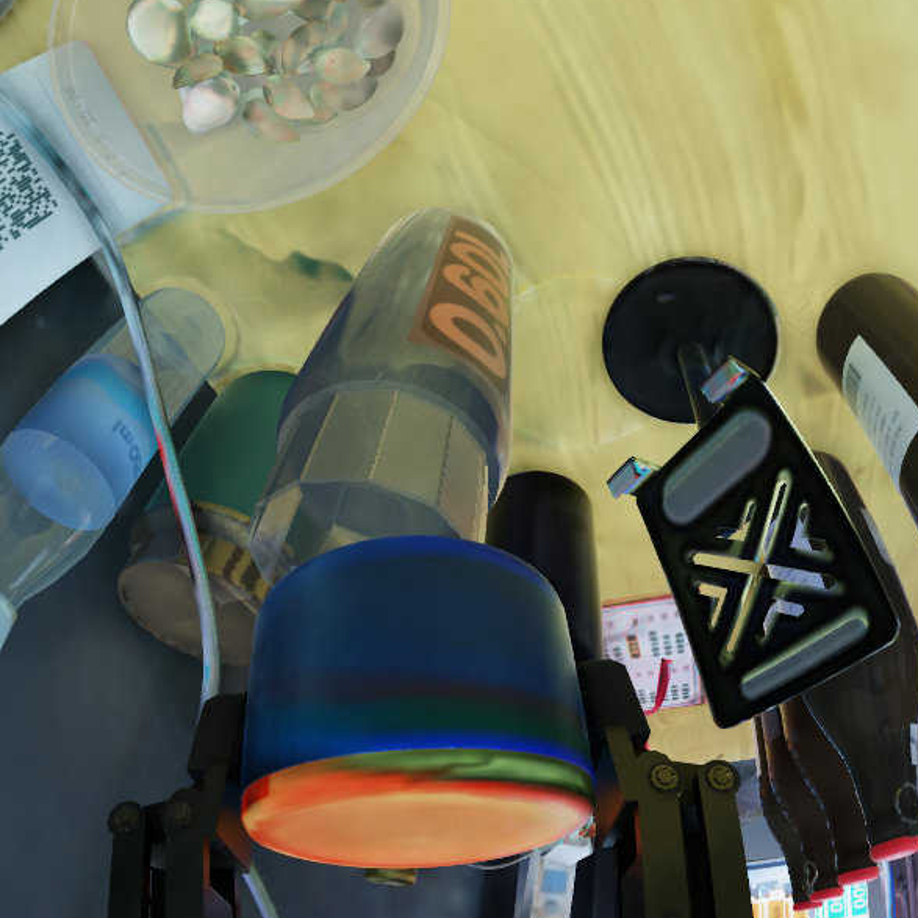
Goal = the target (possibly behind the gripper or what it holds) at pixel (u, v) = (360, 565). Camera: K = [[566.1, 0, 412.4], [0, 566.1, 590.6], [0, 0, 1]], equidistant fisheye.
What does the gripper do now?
Tilt the held object's tail end 10.4 degrees left and 3.3 degrees away from the camera, pivoting on its leading end. Shift the held object 14 mm left and 6 mm away from the camera. Then slide it straight on.
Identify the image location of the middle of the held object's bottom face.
(410, 641)
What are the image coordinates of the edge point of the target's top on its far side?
(351, 628)
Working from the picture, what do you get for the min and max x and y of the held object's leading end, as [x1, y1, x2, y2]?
[255, 533, 563, 709]
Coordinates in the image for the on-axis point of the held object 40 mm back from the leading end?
(420, 835)
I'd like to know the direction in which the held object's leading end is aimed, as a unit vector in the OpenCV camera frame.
[-0.04, -0.79, 0.62]
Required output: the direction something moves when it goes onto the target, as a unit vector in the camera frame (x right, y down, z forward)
[0.15, -0.79, 0.59]
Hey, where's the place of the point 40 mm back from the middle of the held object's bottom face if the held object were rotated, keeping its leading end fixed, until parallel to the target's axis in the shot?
(376, 834)
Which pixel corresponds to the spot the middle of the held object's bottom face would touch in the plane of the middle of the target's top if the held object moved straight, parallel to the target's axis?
(424, 563)
